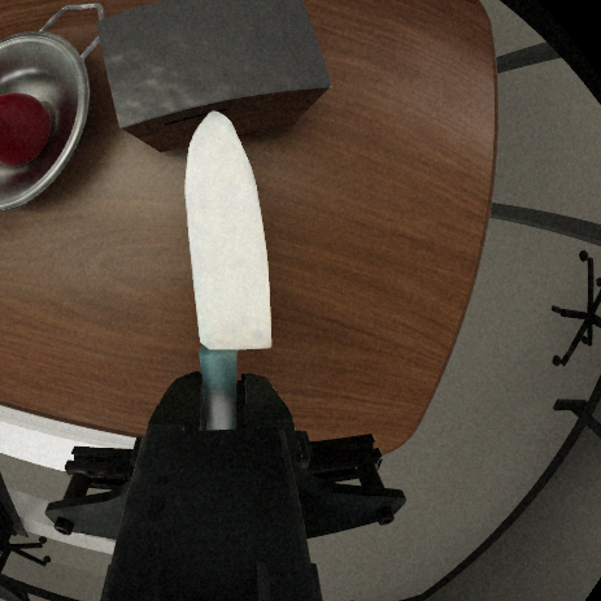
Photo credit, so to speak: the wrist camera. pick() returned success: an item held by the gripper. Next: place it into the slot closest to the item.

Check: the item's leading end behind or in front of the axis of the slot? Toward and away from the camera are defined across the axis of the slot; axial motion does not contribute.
In front

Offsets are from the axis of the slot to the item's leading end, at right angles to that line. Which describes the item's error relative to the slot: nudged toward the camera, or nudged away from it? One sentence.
It's nudged toward the camera.

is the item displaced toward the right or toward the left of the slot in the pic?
toward the right

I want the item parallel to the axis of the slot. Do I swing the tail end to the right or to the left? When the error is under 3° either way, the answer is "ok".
Right

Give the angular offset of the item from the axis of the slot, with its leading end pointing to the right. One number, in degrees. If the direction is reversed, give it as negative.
+9
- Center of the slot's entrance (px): [195, 116]
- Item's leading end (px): [214, 111]
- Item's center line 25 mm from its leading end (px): [219, 183]
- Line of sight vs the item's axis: 74°
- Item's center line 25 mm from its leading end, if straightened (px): [232, 182]
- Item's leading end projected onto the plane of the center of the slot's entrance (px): [213, 105]
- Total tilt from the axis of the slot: 9°
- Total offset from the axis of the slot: 11.6 mm
